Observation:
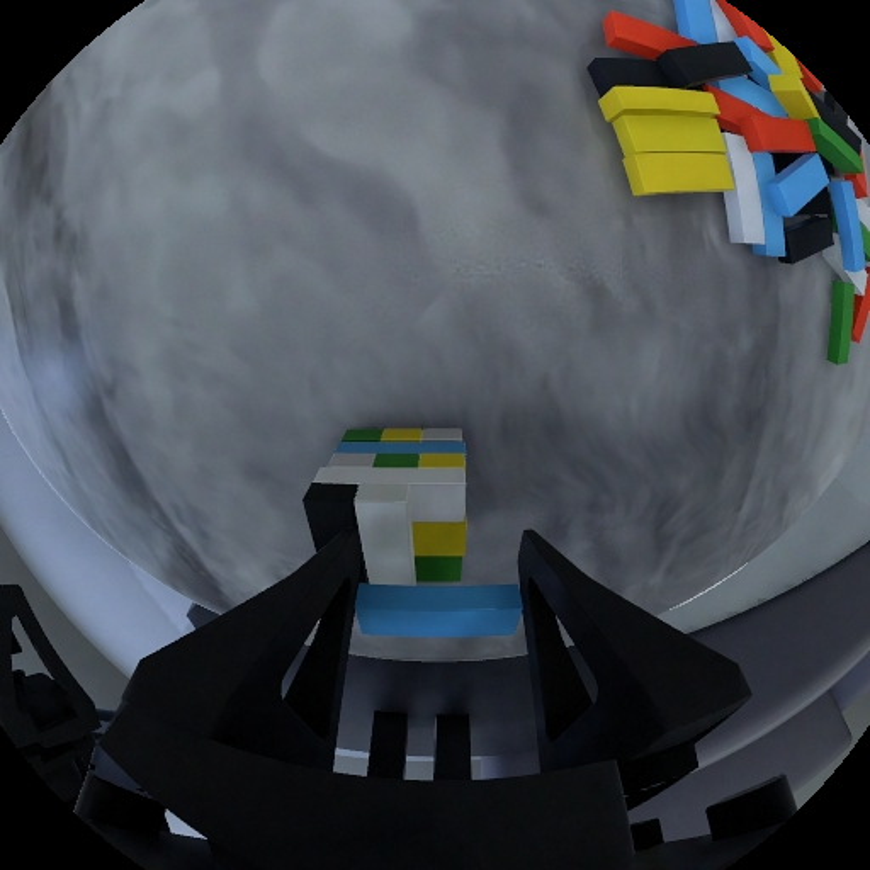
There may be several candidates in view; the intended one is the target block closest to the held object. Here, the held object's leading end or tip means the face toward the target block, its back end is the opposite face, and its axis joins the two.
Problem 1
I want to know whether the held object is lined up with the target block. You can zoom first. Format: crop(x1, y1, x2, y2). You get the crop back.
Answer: crop(270, 410, 550, 690)
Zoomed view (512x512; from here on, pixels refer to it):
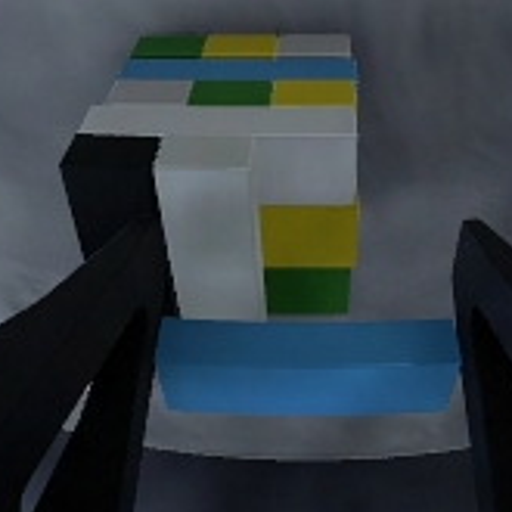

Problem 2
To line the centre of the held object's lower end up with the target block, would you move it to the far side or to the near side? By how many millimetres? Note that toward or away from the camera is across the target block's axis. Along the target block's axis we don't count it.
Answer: near side, 8.1 mm

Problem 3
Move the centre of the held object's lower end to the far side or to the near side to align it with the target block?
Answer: near side

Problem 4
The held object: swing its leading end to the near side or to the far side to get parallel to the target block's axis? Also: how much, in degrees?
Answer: 0°

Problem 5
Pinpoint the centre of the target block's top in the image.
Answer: (309, 240)

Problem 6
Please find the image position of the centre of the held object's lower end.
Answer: (307, 348)

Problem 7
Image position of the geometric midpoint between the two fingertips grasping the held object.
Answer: (309, 247)

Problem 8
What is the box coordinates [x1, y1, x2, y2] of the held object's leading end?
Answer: [162, 315, 453, 368]

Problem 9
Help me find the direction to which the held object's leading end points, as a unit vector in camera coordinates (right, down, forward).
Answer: [0.00, -0.45, 0.89]

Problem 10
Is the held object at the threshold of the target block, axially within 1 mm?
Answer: no

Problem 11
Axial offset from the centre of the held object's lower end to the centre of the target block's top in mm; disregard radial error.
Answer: 20.5 mm

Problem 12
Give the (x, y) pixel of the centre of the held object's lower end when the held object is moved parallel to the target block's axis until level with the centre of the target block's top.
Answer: (308, 269)

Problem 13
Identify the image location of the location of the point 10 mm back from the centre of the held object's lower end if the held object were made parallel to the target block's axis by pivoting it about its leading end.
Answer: (306, 392)
